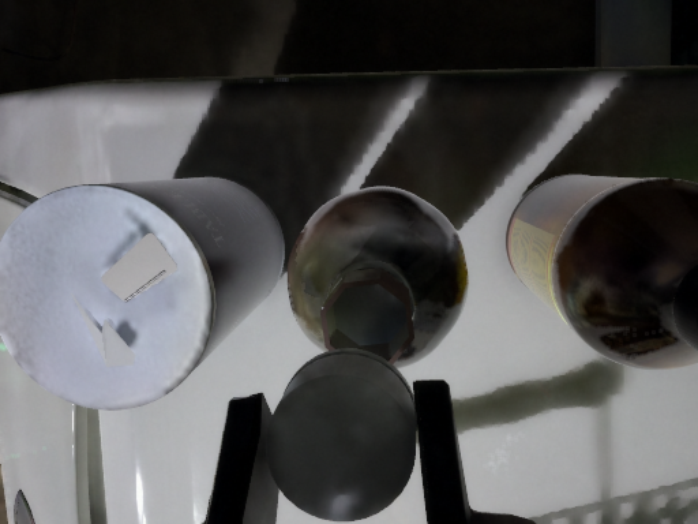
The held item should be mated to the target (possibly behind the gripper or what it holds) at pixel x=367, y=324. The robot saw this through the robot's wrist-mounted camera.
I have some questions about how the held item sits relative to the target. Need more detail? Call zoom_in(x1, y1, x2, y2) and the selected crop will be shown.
zoom_in(210, 164, 570, 524)
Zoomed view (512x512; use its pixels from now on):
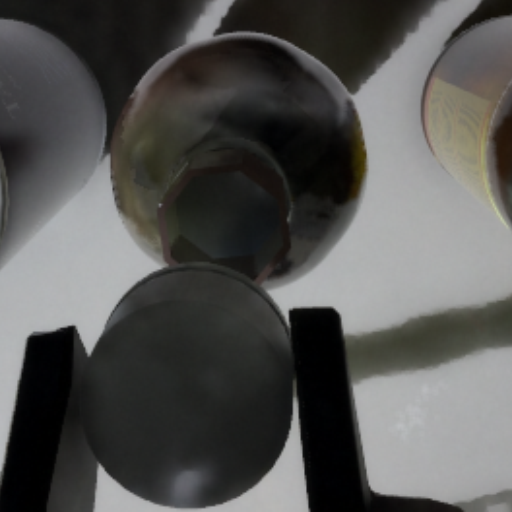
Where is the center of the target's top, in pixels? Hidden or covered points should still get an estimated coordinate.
x=223, y=229
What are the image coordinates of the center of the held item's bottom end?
x=197, y=356
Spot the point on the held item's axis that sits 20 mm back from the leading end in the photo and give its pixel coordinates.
x=186, y=409
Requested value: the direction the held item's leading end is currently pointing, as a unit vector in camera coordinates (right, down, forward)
[0.08, -0.10, 0.99]
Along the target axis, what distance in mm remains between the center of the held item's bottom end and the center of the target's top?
24.6 mm
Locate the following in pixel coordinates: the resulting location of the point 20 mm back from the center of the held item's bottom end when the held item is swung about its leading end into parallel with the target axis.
x=184, y=417
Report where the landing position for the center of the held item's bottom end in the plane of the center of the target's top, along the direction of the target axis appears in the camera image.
x=208, y=302
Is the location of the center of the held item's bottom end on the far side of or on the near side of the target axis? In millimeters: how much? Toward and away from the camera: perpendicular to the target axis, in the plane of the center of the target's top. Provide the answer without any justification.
far side, 14.5 mm
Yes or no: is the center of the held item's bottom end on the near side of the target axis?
no
